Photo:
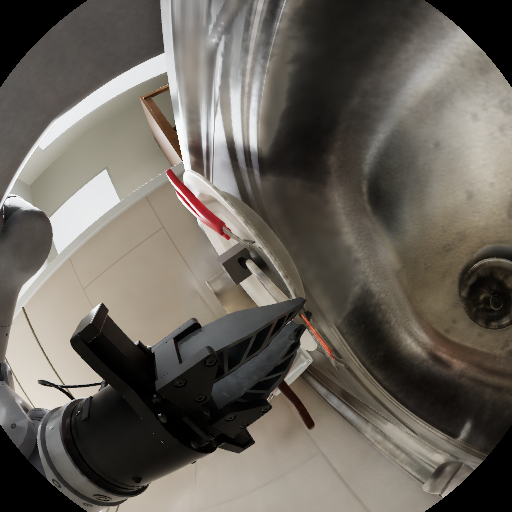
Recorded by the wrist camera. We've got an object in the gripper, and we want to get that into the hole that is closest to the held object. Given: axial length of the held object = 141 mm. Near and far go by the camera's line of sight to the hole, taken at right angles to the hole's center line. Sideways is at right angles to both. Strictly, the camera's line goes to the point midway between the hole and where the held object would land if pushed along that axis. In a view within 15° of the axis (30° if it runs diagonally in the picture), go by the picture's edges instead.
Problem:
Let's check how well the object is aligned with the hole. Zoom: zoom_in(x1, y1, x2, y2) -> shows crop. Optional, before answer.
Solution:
zoom_in(200, 230, 300, 330)
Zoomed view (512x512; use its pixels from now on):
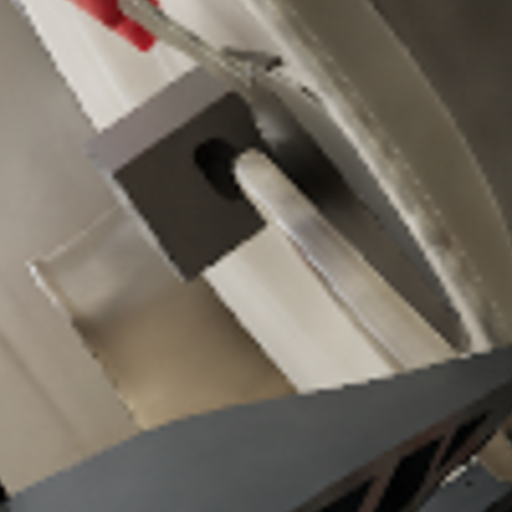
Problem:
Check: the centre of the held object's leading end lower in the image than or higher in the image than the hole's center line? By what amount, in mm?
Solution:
higher, 2 mm
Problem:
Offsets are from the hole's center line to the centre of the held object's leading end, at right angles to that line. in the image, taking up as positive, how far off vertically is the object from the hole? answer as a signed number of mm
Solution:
+2 mm
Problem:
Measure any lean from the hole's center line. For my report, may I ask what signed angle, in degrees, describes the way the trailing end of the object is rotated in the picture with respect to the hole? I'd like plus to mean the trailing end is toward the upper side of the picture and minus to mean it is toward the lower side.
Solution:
-8°
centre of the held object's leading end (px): (258, 177)
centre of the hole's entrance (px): (224, 169)
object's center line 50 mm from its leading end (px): (346, 281)
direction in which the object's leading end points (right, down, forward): [-0.29, -0.28, 0.91]
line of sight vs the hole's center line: 20°
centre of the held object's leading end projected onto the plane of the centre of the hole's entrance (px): (229, 161)
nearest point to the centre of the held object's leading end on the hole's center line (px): (252, 186)
